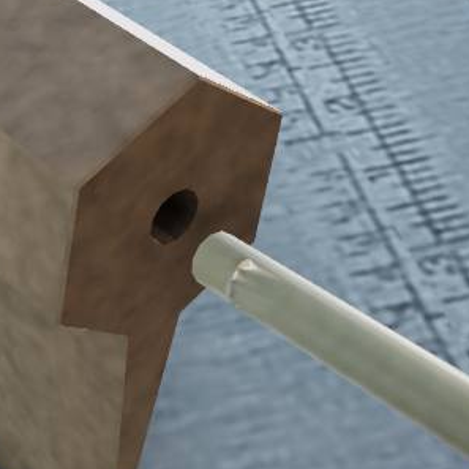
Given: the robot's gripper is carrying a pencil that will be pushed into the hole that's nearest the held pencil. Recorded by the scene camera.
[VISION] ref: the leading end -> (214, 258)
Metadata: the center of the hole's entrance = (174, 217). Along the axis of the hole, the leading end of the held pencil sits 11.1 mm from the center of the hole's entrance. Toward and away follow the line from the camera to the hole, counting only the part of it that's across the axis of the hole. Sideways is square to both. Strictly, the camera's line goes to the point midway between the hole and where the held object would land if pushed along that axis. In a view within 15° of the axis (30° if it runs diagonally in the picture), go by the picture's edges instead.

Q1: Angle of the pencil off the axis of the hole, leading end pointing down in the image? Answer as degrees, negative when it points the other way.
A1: 4
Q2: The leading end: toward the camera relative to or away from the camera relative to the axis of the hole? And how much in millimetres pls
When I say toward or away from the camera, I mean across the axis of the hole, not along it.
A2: Toward, 4 mm
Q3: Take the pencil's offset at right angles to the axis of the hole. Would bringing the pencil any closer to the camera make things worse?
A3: Yes
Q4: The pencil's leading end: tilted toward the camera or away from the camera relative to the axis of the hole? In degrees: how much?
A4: Away, 10°
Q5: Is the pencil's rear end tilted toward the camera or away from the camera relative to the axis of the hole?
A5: Toward
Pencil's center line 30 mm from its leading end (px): (389, 367)
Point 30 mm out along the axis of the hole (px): (342, 340)
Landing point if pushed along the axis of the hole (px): (156, 215)
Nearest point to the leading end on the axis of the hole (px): (232, 259)
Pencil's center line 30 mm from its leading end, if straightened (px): (397, 394)
